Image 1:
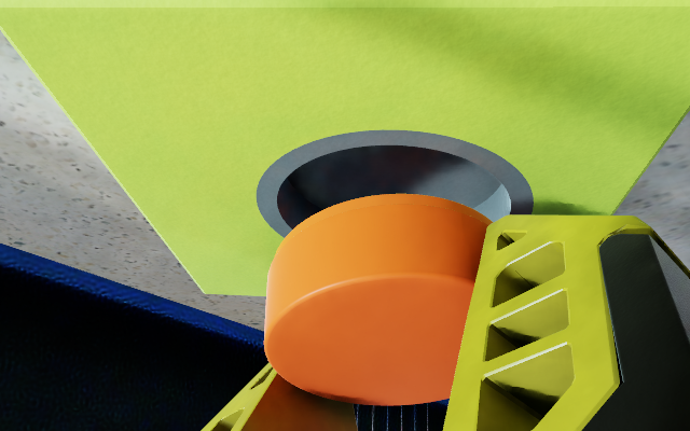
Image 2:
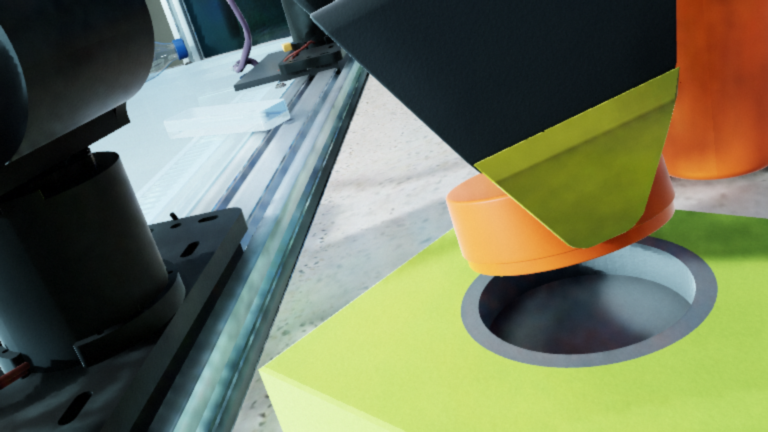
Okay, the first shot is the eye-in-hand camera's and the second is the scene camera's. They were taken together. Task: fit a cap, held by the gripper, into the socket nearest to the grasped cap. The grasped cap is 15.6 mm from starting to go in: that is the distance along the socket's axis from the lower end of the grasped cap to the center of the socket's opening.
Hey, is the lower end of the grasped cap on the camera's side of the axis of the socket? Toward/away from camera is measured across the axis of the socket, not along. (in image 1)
Yes
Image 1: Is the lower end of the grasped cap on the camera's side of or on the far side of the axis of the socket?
Camera's side
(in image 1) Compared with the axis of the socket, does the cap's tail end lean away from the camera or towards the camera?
Towards
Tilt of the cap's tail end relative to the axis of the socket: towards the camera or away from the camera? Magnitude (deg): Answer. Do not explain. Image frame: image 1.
Towards, 12.5°
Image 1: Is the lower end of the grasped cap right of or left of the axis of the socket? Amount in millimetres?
Right, 0.3 mm
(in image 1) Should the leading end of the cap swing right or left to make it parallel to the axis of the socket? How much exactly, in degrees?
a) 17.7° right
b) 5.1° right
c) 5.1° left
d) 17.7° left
b
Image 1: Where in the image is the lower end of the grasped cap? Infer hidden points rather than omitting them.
(391, 274)
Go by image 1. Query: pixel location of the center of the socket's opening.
(391, 213)
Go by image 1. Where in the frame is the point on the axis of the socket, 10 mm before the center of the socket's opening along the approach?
(390, 253)
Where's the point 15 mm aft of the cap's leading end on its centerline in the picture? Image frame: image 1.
(396, 337)
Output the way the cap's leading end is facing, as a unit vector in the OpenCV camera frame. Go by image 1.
[-0.01, -0.75, 0.66]
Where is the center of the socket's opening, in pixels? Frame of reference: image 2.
(581, 290)
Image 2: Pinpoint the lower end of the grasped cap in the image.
(567, 234)
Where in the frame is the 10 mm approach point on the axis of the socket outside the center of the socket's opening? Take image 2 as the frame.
(575, 255)
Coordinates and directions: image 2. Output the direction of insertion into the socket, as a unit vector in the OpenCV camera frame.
[0.25, 0.89, 0.38]
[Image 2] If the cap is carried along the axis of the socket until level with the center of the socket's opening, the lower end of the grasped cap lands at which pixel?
(577, 289)
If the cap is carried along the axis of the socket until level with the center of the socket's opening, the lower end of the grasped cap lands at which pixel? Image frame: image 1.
(393, 210)
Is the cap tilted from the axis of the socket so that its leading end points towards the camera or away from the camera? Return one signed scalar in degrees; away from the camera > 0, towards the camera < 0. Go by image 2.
-11.4
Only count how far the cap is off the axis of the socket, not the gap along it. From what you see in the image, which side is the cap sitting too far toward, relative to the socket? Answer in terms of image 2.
The left
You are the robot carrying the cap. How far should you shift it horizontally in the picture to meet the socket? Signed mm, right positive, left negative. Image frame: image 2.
+1.0 mm
